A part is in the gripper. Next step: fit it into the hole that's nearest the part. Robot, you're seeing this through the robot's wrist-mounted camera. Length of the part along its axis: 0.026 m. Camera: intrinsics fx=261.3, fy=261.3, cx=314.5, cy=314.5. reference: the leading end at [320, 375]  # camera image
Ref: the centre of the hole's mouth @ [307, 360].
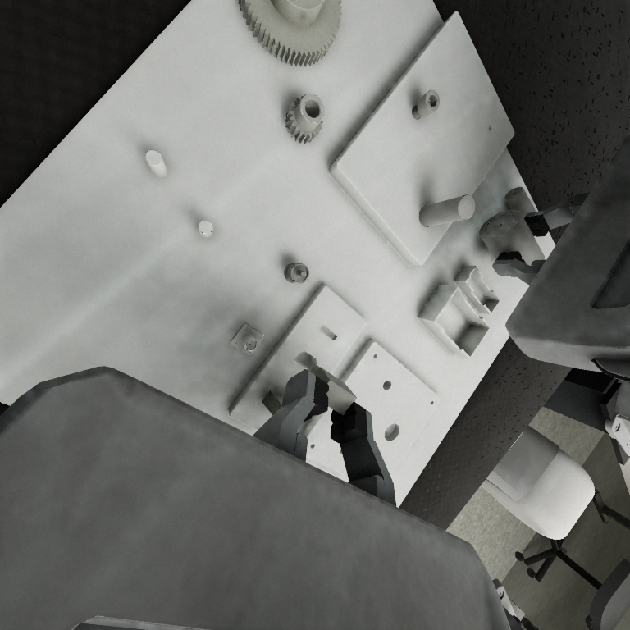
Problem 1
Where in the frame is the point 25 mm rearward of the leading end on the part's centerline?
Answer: [336, 397]

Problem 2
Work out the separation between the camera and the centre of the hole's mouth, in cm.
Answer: 20.2 cm

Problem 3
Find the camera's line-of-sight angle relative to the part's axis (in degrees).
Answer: 34°

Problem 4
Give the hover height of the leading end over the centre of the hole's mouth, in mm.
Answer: 36.8 mm

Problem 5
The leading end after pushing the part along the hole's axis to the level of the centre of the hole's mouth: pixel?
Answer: [301, 356]

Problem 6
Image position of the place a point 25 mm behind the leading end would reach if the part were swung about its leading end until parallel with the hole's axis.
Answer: [339, 393]

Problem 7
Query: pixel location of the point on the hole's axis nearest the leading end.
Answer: [327, 380]

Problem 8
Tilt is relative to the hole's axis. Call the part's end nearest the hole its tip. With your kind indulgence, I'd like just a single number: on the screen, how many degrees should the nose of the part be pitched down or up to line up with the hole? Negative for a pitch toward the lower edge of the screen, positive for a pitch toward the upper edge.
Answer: -4°

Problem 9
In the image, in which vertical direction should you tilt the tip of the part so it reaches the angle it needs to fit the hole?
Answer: Down

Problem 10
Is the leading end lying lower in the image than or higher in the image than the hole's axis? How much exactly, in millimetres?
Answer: Higher, 3.8 mm

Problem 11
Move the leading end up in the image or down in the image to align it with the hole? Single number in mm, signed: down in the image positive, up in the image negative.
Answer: 3.8
